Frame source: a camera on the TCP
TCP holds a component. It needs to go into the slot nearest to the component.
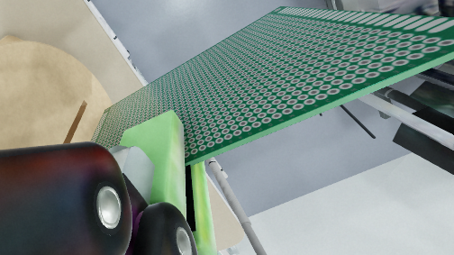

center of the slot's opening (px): x=62, y=150
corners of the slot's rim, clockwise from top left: x=83, y=99, x=87, y=104, x=27, y=238, x=19, y=233
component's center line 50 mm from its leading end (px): x=169, y=104
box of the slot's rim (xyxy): [19, 99, 87, 238]
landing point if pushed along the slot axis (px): x=63, y=153

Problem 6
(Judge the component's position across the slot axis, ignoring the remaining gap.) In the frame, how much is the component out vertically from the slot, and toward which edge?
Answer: 1.5 mm, toward the bottom edge

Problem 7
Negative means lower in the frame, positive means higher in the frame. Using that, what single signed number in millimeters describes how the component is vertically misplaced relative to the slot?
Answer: -1.5 mm

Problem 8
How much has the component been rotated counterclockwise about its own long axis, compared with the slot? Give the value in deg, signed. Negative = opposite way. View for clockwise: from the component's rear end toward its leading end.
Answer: -13

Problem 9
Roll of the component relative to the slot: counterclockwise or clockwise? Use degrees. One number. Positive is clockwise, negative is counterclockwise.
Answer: 13

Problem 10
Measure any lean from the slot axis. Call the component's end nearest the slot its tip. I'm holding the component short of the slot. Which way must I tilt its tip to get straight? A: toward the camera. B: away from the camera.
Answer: B

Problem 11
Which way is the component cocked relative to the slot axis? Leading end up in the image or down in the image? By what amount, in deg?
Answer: down, 11°

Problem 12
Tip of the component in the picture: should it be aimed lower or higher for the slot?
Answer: higher
